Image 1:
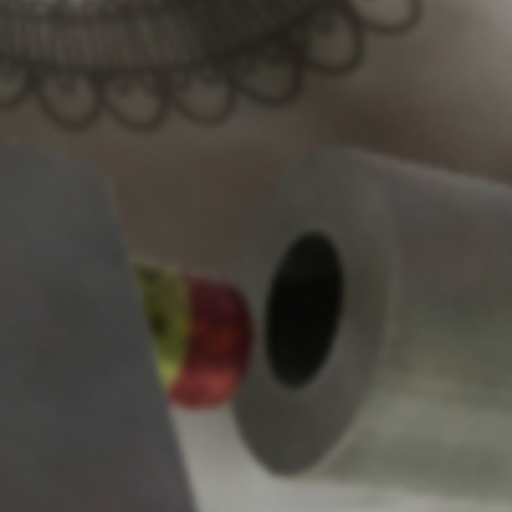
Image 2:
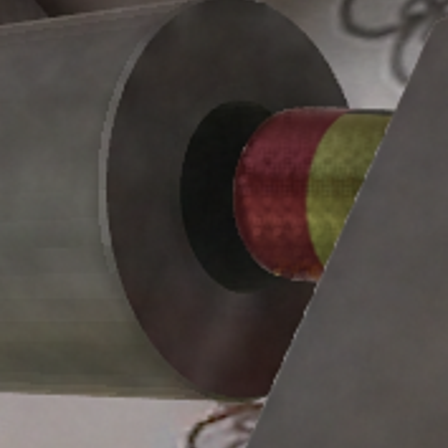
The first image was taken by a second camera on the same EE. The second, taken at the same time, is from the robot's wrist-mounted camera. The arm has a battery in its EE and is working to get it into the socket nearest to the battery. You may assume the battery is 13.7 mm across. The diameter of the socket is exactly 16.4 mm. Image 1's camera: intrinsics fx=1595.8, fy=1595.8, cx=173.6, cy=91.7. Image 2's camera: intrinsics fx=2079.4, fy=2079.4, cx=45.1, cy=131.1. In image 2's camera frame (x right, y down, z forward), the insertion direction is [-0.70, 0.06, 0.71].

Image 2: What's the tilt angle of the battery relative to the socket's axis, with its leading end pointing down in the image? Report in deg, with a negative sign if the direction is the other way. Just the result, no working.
-5
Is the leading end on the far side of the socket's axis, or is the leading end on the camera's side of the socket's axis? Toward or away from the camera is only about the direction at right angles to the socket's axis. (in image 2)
camera's side
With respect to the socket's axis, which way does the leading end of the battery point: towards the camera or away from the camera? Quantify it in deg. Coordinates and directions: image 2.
towards, 1°
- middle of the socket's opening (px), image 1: (302, 309)
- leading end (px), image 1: (232, 349)
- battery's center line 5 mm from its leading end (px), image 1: (191, 341)
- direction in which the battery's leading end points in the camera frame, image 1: [0.86, 0.24, 0.46]
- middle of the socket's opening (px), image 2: (244, 196)
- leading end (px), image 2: (266, 191)
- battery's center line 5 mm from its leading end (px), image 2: (316, 194)
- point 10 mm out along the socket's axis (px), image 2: (339, 191)
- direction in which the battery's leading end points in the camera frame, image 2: [-0.72, -0.03, 0.70]
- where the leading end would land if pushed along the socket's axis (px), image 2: (202, 194)
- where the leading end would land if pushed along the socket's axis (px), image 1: (290, 360)
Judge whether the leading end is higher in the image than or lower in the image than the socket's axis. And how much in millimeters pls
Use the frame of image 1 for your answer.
lower, 5.4 mm
